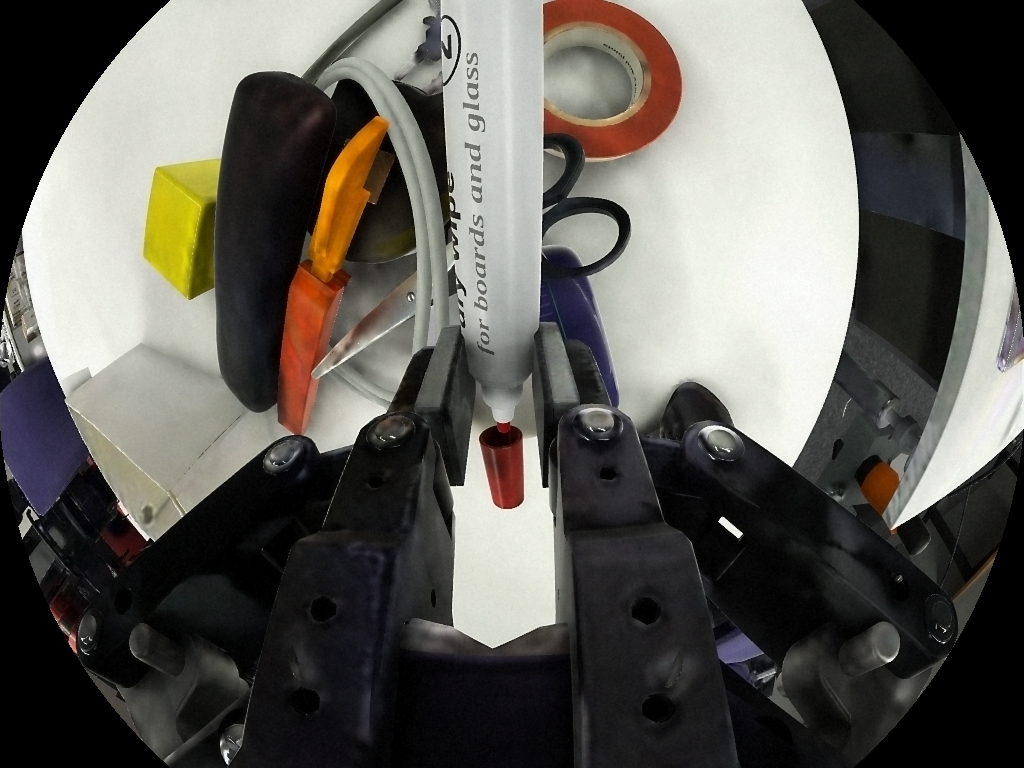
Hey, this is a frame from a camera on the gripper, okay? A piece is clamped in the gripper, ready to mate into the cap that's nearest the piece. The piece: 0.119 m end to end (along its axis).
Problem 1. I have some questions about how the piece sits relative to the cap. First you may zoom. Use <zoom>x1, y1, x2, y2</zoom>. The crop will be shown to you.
<zoom>440, 290, 630, 480</zoom>
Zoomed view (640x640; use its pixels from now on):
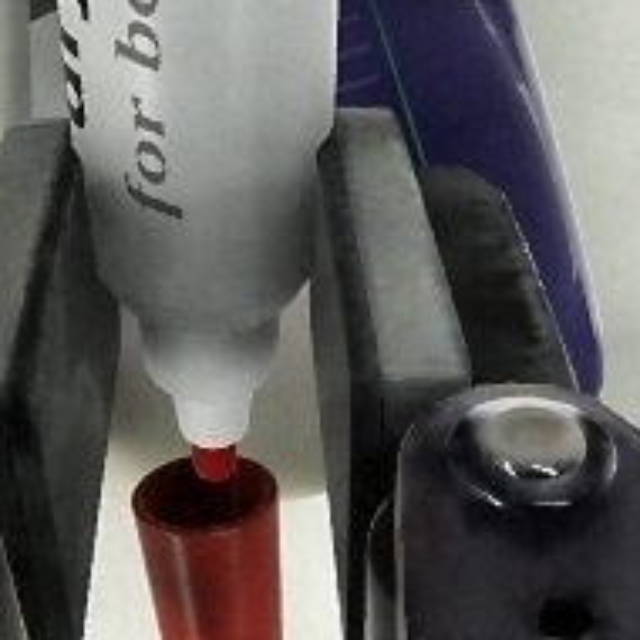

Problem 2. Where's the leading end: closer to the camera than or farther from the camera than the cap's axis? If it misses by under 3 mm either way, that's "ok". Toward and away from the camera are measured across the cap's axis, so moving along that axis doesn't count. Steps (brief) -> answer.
Leading end at (215, 472), cap at (204, 490)
Gap along the axis ≈ 6.7 mm
Pushed straight in, it lands at (222, 531)
Its miss has a component of 42.5 px closer to the camera
Scale that way ≈ 5.72 px/mm
Offset = 42.5 / 5.72 = 7.4 mm
Answer: Closer

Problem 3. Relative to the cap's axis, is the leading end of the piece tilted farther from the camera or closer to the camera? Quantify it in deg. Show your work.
If it were straight, the piece would be seen about 58° from end-on
It's seen about 43° from end-on
Its back end leans 58 - 43 = 15° closer to the camera, so its leading end points farther from the camera
Answer: 15° farther

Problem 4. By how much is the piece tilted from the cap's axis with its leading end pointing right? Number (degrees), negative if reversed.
-3

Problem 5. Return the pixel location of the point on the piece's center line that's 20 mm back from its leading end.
(208, 302)

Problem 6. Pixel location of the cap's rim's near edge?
(208, 526)
